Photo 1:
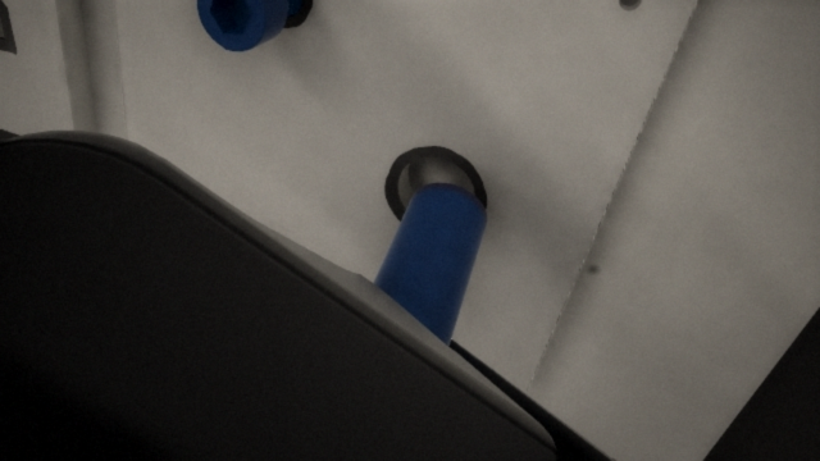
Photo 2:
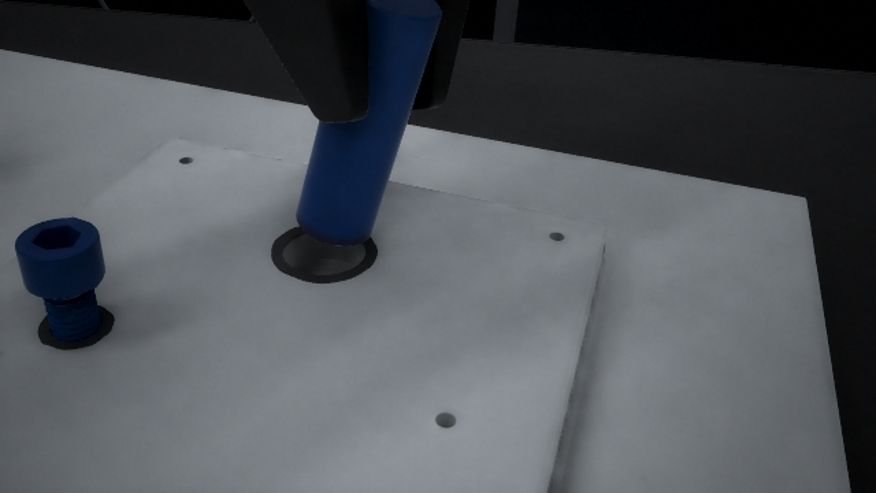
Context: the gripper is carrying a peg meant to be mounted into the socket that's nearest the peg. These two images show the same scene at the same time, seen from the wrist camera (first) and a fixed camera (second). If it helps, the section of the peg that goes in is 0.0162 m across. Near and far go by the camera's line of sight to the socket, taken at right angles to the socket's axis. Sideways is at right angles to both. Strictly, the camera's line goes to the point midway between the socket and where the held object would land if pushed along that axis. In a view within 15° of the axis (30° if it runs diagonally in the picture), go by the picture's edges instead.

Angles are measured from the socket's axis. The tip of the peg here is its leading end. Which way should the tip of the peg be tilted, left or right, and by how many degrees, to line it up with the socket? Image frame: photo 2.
Right, 14 degrees
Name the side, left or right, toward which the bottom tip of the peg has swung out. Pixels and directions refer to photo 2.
left
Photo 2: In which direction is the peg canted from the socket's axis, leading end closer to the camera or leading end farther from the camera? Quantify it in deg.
3° farther
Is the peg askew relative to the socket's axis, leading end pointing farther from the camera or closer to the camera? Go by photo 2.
farther
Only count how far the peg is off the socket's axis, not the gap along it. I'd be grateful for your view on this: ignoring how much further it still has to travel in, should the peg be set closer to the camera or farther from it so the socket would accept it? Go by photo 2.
closer
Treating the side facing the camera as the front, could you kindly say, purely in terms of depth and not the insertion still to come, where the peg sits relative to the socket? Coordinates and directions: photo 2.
Behind it
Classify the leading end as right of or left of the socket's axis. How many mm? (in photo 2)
2 mm right
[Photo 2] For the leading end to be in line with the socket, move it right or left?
left
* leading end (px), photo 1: (448, 211)
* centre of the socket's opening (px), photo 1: (435, 194)
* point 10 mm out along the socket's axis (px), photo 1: (421, 217)
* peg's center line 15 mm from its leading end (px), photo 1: (428, 265)
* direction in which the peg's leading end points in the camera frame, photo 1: [0.30, -0.69, 0.66]
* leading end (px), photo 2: (333, 223)
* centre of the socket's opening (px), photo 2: (324, 250)
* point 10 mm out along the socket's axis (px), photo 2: (323, 209)
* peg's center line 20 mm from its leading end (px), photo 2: (357, 142)
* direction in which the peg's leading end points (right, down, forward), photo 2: [-0.30, 0.77, 0.56]
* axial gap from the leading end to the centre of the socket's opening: 4 mm
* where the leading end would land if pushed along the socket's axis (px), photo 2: (333, 240)
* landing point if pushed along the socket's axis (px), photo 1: (453, 202)
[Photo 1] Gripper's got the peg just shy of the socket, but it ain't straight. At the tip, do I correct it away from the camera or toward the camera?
Away
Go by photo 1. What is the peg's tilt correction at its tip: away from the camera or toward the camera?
The tip needs 13° away from the camera.
